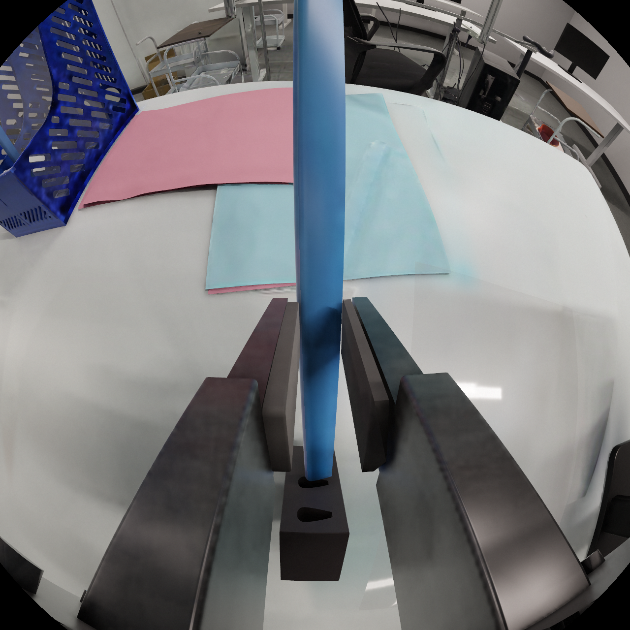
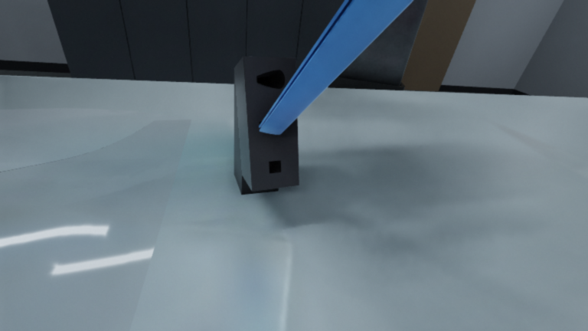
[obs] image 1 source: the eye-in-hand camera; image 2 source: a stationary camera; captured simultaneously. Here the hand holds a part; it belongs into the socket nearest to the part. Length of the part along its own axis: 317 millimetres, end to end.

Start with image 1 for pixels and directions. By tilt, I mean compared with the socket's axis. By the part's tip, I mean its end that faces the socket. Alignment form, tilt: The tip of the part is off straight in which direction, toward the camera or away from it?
The tip is off straight by 22° away from the camera.

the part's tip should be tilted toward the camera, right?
yes

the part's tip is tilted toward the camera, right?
no

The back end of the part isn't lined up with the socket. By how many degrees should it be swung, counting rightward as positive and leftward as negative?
+2°

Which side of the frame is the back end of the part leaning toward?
Left

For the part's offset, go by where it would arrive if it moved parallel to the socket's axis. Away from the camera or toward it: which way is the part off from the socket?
away

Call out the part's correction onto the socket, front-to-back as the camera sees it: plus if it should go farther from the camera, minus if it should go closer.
-2 mm

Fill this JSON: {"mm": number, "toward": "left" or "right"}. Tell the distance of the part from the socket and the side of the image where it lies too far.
{"mm": 2, "toward": "right"}

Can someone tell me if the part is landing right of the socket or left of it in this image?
It's landing right of it.
